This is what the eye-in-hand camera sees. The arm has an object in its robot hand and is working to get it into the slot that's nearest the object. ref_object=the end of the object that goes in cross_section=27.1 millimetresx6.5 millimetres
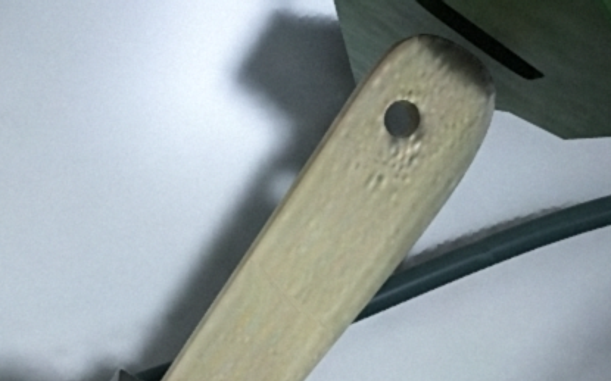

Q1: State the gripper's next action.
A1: Turn the object 5 degrees anticlockwise, as seen from its back end. Move the object 4.4 mm toward the viewer. Then push it straight in.

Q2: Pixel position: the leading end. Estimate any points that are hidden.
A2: (464, 51)

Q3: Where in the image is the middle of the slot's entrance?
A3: (474, 34)

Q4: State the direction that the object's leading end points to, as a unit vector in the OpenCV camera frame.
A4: [0.55, -0.82, -0.13]

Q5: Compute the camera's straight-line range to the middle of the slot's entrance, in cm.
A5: 16.4 cm

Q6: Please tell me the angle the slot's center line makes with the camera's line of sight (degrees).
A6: 72 degrees

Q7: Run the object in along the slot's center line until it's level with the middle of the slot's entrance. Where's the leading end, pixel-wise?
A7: (470, 42)
